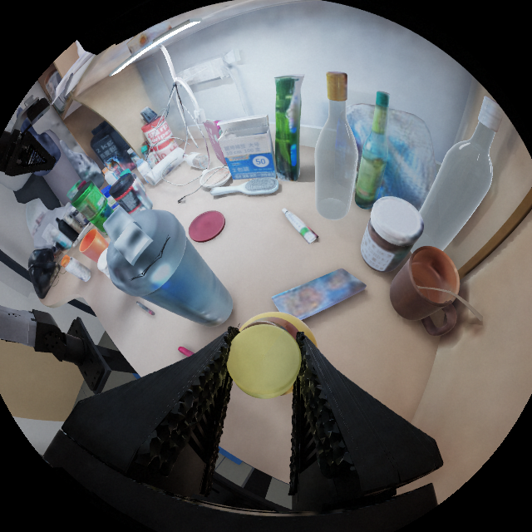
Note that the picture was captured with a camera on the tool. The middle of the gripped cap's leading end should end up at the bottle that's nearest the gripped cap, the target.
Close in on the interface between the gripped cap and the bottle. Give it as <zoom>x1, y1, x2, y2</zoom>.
<zoom>180, 270, 340, 430</zoom>
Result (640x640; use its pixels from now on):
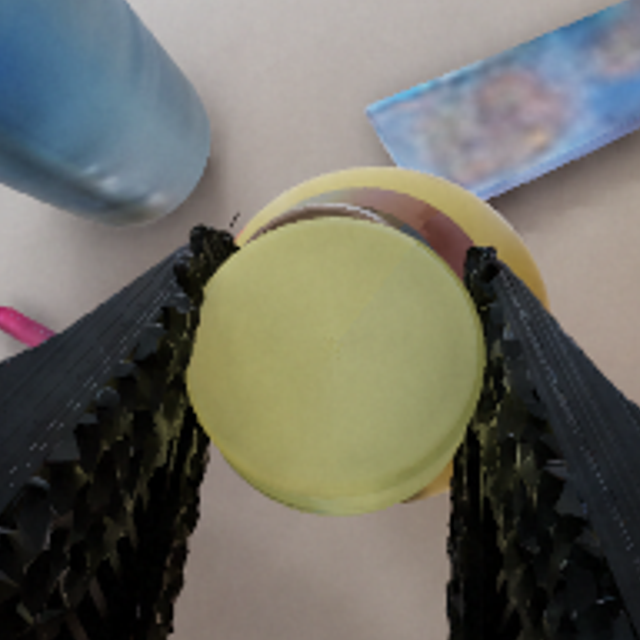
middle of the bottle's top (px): [318, 299]
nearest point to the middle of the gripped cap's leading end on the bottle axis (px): [307, 292]
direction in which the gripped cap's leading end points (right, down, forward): [0.03, 0.67, 0.74]
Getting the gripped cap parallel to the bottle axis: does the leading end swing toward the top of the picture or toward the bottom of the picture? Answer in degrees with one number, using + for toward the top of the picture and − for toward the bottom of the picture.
12.9
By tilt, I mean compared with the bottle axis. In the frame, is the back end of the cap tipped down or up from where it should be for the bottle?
up
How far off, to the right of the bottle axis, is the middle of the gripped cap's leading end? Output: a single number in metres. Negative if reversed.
0.0037
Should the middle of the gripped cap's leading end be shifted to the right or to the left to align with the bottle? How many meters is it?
left, 0.0037 m
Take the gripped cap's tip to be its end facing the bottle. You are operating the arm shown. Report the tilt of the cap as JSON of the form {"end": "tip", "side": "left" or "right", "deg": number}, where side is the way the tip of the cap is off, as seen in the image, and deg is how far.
{"end": "tip", "side": "left", "deg": 7.6}
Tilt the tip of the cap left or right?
Right
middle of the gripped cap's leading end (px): [338, 388]
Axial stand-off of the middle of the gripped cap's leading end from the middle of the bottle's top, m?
Hard to tell from nearly end-on: probably 0.0010 to 0.0120 m. A side view would help.
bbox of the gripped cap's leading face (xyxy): [206, 269, 472, 516]
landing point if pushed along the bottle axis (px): [347, 389]
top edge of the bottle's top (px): [319, 204]
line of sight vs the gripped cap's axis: 13.9°
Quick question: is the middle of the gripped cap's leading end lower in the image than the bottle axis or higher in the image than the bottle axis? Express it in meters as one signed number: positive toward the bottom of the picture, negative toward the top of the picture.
0.0115
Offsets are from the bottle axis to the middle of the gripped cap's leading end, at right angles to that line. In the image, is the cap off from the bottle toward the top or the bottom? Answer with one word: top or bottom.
bottom
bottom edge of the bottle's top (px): [318, 397]
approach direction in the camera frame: [0.16, 0.48, 0.86]
